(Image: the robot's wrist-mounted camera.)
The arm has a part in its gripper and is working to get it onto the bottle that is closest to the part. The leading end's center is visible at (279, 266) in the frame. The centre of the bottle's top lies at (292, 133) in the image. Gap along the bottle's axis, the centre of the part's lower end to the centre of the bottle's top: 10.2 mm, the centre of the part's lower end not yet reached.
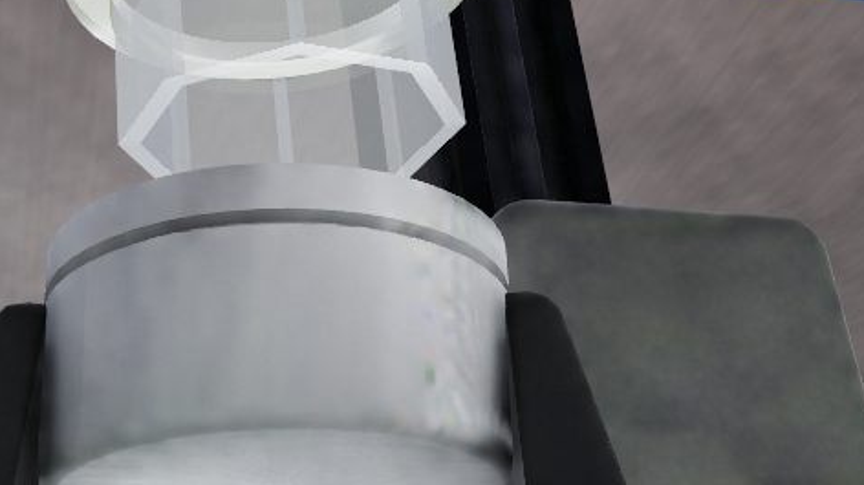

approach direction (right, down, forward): [-0.12, -0.86, 0.49]
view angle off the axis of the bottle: 62°
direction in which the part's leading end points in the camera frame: [-0.04, -0.87, 0.49]
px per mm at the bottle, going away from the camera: 6.6
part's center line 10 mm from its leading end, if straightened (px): (291, 407)
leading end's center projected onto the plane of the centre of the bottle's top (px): (268, 135)

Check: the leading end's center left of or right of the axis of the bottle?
left

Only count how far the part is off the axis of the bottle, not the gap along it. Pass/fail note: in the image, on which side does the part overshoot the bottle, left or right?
Left

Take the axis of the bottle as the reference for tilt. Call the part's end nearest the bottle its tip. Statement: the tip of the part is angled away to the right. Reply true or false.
true

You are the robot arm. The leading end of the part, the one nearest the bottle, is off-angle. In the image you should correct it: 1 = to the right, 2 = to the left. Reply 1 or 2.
2
